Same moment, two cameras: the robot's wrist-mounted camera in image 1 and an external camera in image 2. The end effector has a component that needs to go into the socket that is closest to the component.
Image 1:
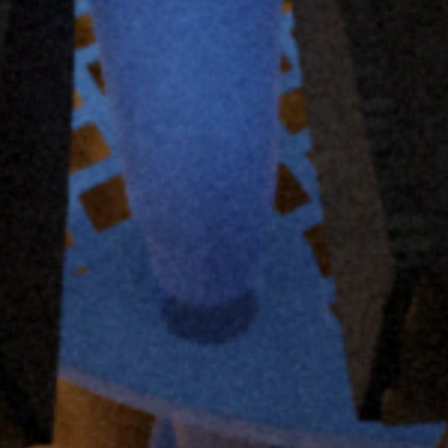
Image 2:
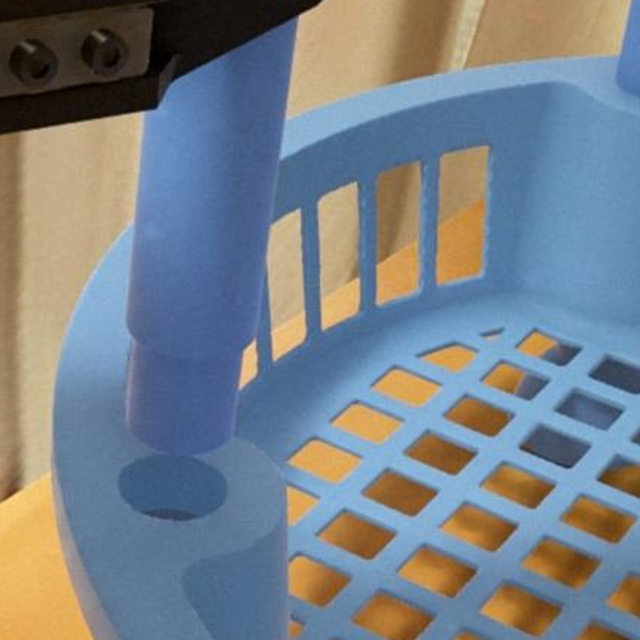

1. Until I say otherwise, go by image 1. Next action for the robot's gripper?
It's lined up and straight, so push it straight in.
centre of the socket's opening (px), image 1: (208, 290)
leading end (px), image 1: (207, 256)
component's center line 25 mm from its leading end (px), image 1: (200, 170)
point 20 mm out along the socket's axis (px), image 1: (203, 234)
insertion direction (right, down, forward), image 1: [0.04, 0.65, 0.76]
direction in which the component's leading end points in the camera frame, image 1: [0.04, 0.67, 0.74]
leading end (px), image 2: (179, 427)
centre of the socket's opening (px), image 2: (172, 486)
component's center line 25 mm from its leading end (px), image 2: (193, 298)
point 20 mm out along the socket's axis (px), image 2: (180, 388)
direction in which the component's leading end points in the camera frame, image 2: [-0.07, 0.83, 0.55]
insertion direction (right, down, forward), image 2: [-0.05, 0.83, 0.55]
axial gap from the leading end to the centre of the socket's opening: 12 mm
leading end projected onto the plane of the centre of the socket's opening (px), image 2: (174, 486)
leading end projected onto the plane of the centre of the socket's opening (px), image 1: (210, 289)
